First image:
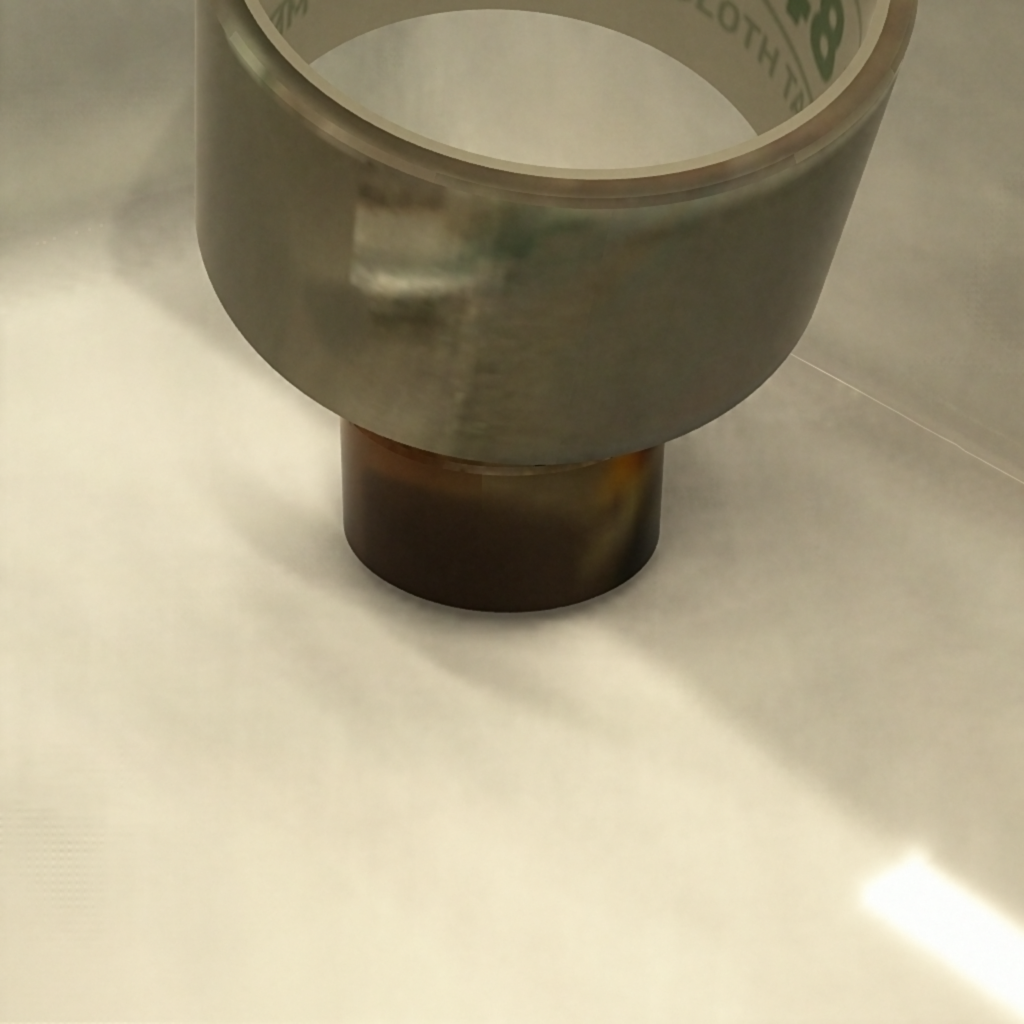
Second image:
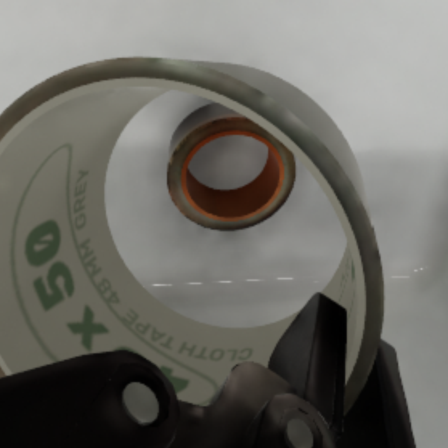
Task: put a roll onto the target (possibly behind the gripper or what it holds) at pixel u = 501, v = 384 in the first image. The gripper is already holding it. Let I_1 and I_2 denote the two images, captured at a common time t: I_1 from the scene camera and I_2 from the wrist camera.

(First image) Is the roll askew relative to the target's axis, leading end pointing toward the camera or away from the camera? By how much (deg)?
Away, 22.0°
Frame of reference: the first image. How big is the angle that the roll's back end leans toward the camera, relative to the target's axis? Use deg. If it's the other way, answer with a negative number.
22.0
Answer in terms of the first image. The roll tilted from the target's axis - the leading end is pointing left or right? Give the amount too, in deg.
Left, 6.1°
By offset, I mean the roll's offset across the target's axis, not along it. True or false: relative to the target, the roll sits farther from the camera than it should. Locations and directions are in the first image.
False
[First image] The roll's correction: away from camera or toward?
Away from the camera.
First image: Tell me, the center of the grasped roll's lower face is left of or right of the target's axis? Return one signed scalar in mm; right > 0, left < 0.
1.6
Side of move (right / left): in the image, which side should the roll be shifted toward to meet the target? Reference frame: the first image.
Left
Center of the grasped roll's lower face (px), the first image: x=515, y=207
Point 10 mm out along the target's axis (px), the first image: x=502, y=323
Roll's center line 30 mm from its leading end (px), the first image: x=544, y=41
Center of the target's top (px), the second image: x=234, y=177
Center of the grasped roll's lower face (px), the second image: x=224, y=211
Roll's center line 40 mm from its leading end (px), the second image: x=173, y=273
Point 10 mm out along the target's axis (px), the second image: x=237, y=189
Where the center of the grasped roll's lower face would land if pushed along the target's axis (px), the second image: x=216, y=169
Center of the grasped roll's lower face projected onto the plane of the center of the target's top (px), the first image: x=512, y=410
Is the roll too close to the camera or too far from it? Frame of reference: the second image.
Too close
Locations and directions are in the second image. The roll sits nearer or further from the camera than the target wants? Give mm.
Nearer, 5.0 mm.
